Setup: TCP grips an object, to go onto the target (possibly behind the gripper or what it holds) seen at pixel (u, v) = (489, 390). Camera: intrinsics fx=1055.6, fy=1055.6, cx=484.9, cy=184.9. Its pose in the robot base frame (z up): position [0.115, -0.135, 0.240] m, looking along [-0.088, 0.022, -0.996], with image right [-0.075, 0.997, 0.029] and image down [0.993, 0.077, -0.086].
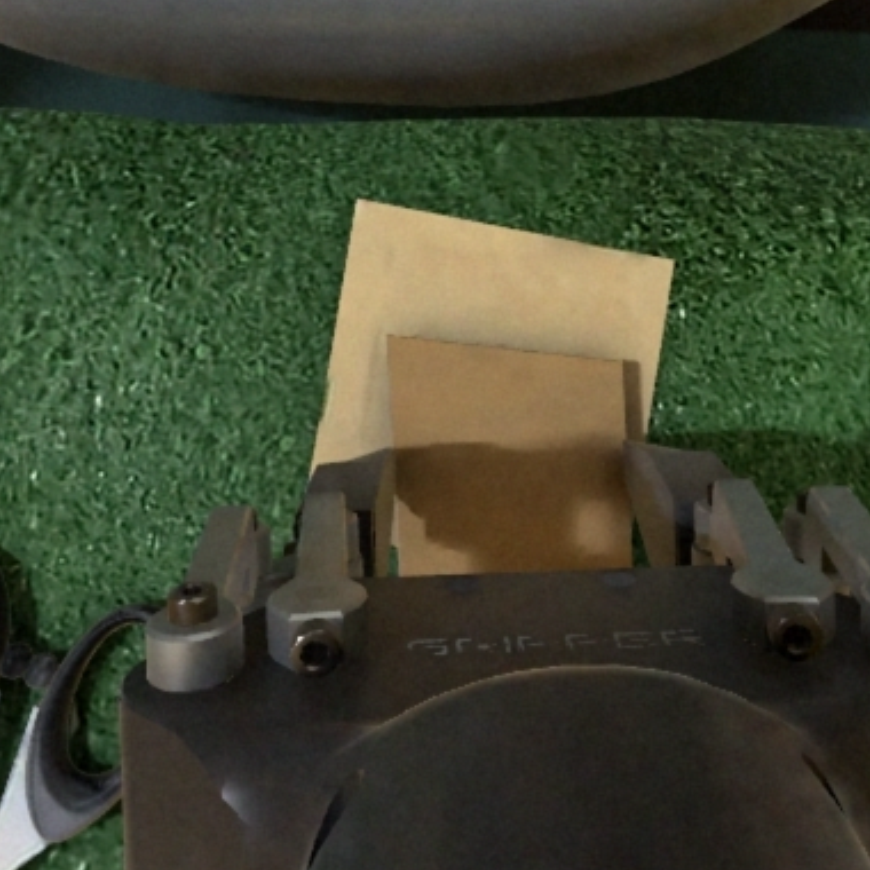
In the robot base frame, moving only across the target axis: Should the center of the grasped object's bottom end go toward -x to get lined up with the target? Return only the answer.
Yes

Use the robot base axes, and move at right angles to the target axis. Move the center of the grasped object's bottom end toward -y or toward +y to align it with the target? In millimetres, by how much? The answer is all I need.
5 mm -y

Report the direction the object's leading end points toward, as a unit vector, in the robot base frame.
[-0.01, 0.00, -1.00]

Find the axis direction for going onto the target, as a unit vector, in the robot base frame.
[0.00, 0.00, -1.00]

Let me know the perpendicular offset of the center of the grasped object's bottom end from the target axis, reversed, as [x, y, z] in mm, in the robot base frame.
[-15.7, -4.8, 0.0]

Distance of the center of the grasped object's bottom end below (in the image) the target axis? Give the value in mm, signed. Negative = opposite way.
16

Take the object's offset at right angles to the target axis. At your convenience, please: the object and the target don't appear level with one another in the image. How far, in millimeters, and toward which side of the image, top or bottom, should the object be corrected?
Toward the top, 16 mm
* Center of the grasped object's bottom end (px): [507, 467]
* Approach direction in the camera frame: [-0.03, 0.09, 1.00]
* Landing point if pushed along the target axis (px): [506, 463]
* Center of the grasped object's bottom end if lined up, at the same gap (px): [490, 392]
